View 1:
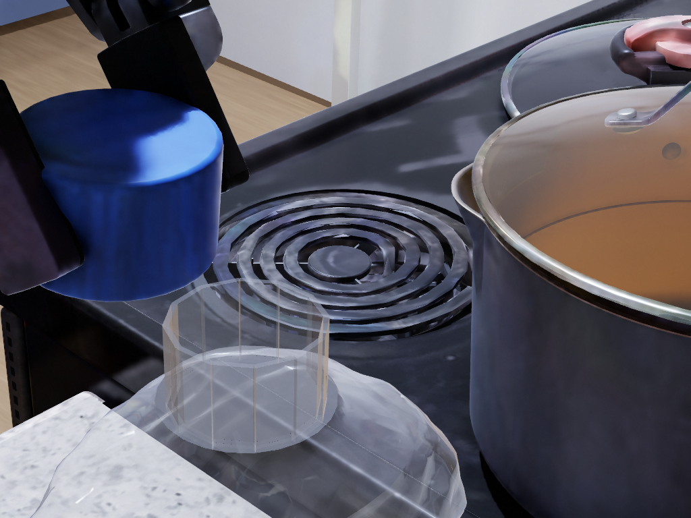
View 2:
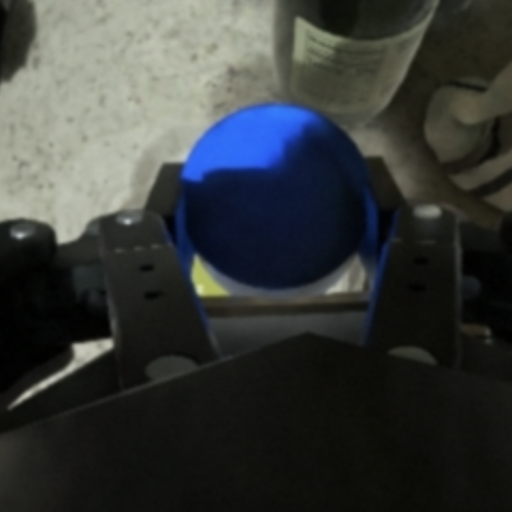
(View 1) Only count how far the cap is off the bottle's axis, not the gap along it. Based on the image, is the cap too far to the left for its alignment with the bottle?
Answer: Yes

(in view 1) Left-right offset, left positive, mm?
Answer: 27.2 mm

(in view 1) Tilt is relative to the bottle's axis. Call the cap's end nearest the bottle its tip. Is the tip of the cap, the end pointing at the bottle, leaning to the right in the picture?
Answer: No

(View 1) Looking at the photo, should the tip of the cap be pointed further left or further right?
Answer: It should be pointed further right.

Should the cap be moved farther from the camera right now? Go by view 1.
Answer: Yes

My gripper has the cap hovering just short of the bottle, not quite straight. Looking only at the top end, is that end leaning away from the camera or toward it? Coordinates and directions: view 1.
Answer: Toward the camera.

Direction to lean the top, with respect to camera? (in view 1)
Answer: Away from the camera.
